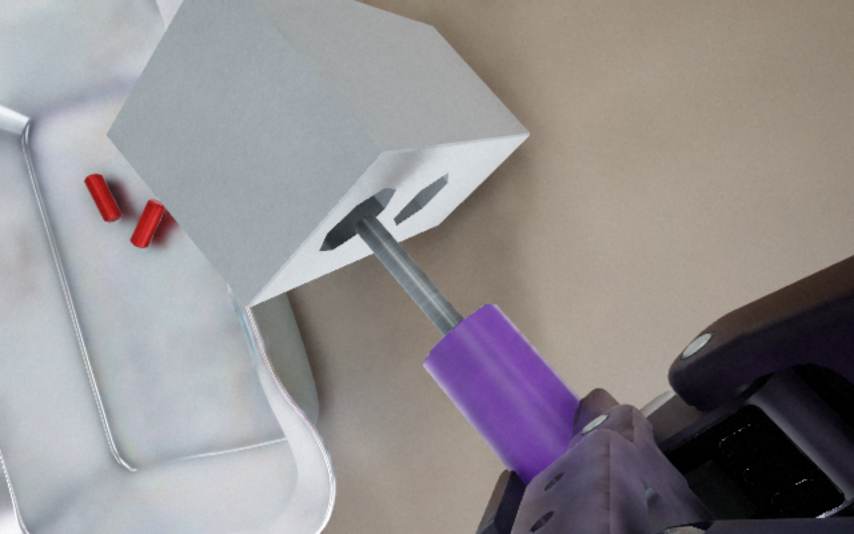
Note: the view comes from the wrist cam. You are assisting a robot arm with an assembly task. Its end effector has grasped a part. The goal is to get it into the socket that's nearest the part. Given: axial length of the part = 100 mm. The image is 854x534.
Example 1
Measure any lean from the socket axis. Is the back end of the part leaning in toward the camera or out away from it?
toward

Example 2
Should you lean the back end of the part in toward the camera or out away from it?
away

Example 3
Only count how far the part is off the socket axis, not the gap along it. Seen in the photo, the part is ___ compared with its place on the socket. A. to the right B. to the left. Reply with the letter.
A

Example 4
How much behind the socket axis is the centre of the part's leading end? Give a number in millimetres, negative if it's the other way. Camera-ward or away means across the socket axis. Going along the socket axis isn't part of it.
0
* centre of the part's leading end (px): (363, 221)
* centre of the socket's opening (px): (358, 220)
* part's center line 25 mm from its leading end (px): (428, 297)
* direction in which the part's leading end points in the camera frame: [-0.63, -0.72, 0.29]
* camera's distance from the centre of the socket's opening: 14.7 cm
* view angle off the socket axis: 77°
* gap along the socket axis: 1 mm
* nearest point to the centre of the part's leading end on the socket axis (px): (361, 223)
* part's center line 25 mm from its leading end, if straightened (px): (430, 300)
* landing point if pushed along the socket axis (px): (360, 217)
